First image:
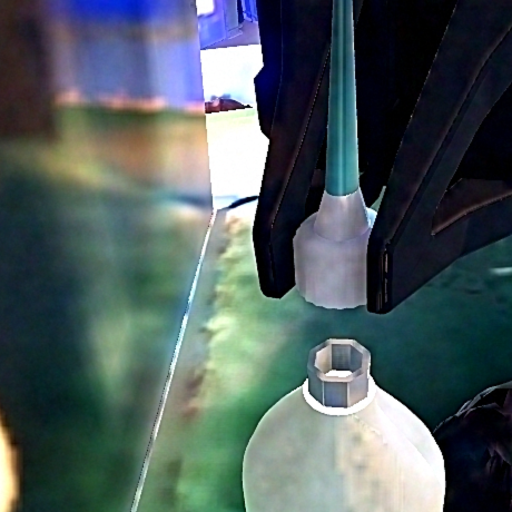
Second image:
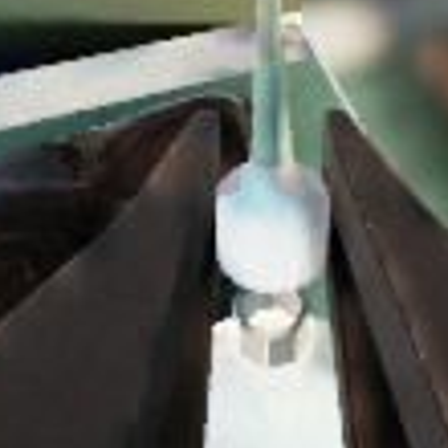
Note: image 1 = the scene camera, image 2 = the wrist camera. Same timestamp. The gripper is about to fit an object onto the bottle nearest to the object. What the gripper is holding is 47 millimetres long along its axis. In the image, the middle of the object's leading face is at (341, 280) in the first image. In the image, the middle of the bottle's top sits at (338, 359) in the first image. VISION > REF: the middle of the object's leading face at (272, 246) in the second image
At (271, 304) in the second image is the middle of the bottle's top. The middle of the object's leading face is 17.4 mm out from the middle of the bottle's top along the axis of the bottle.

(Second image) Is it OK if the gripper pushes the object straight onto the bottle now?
Not yet. Move the object 2.7 mm farther from the camera. Then guide it straight on.
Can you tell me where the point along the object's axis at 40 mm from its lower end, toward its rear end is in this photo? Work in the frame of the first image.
(342, 42)
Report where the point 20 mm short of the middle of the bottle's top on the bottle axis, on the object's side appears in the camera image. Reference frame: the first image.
(337, 278)
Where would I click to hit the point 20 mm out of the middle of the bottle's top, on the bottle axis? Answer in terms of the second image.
(270, 219)
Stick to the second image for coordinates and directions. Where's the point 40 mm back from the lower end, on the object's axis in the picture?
(268, 18)
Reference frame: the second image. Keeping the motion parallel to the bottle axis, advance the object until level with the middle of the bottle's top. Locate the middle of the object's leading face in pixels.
(273, 319)
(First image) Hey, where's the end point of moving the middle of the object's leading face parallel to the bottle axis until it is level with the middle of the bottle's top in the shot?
(342, 350)
